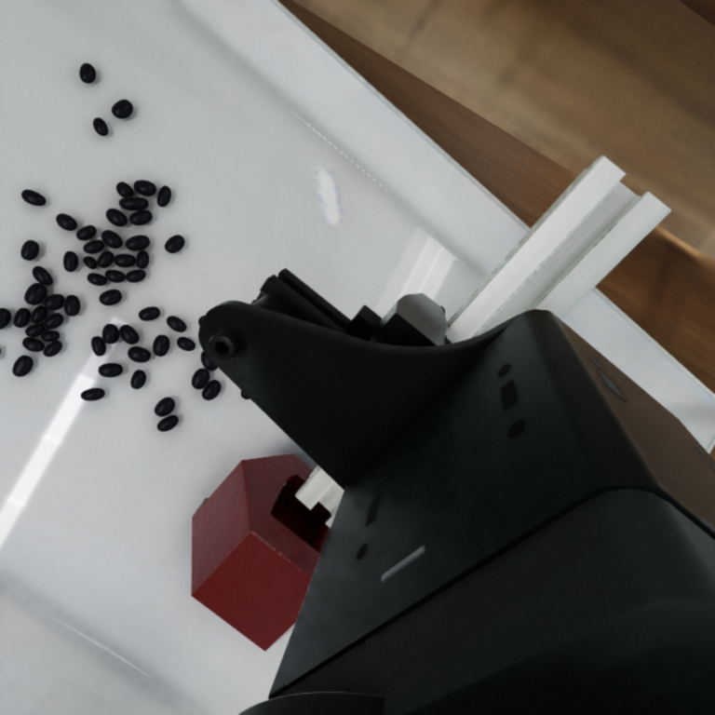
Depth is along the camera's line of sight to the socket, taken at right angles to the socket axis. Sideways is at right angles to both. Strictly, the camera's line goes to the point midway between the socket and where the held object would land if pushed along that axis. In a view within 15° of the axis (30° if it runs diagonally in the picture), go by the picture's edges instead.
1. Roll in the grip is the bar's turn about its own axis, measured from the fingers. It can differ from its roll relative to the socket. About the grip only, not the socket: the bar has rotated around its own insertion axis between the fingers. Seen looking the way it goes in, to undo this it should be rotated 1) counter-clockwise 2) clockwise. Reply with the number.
1

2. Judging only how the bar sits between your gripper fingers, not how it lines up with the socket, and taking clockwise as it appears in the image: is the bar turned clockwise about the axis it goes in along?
Yes

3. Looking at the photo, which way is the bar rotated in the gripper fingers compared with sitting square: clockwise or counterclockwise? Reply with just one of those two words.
clockwise

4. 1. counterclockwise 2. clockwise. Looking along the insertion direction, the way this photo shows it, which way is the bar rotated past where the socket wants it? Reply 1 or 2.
2

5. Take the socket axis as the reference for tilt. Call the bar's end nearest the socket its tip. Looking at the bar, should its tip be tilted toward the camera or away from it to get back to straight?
toward

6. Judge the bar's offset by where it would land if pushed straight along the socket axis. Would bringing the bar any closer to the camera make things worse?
Yes

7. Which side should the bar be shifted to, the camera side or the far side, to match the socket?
The far side, 2.2 mm.

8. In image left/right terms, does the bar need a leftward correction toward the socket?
Yes
